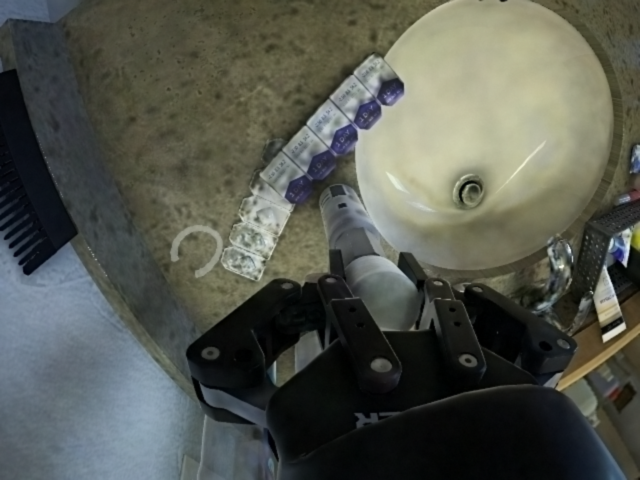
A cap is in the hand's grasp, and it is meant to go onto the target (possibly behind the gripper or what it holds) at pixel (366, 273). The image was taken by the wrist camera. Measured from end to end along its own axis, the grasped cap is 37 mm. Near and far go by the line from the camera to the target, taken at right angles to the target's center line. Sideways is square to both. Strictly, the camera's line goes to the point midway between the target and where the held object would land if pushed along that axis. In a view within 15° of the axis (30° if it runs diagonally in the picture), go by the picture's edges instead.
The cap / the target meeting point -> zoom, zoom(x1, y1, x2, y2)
zoom(280, 240, 420, 380)
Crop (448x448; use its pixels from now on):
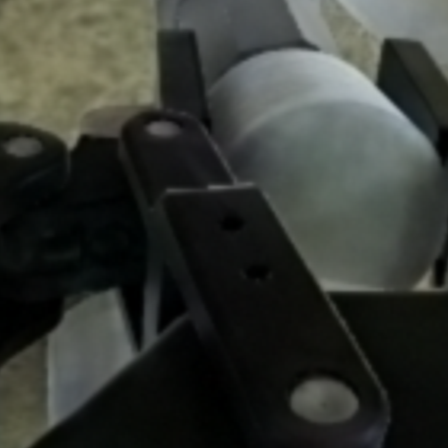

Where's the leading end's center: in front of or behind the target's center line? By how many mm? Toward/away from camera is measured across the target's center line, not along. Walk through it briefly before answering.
Leading end at [290, 144], target at [277, 108]
Gap along the axis ≈ 13.8 mm
Pushed straight on, it lands at [273, 99]
Its miss has a component of 9.8 px toward the viewer
Scale that way ≈ 4.3 px/mm
Offset = 9.8 / 4.3 = 2.3 mm
Answer: in front, 2.3 mm

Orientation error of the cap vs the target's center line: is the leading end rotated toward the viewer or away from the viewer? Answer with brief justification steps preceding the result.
If it were straight, the cap would be seen about 40° from end-on
It's seen about 19° from end-on
Its rear end leans 40 - 19 = 21° toward the viewer, so its leading end points away from the viewer
Answer: away
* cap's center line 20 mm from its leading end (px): [309, 182]
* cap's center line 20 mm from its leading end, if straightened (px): [318, 221]
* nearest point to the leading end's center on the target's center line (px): [294, 153]
